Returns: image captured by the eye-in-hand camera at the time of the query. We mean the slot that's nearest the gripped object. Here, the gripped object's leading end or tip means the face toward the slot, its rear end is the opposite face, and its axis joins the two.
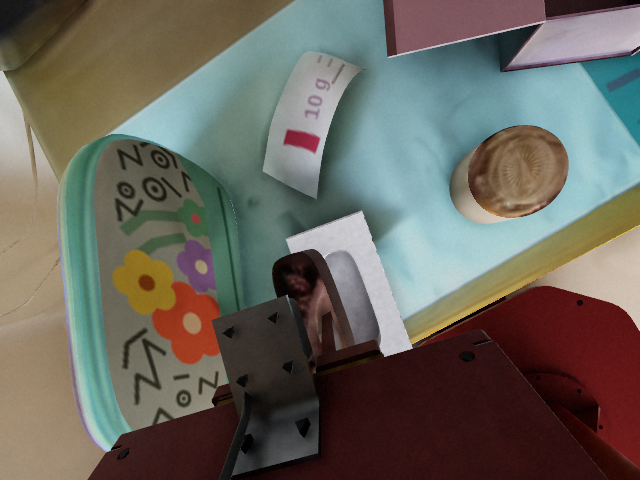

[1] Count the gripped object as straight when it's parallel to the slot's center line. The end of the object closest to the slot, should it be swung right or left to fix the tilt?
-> It should be swung left.
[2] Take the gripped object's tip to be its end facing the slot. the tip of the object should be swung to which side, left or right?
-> left
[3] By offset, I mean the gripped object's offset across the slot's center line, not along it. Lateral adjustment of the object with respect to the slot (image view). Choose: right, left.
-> Right
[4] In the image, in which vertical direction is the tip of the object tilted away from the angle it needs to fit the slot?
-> Up
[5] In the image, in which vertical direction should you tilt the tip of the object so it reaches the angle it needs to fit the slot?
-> Down
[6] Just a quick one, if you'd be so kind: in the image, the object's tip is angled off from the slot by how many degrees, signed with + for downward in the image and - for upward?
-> -2°
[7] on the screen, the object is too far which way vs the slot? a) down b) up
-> b
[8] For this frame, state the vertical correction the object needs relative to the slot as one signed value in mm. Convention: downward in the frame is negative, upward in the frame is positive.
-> -1.9 mm
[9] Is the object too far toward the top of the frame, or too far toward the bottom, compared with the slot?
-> Too far toward the top
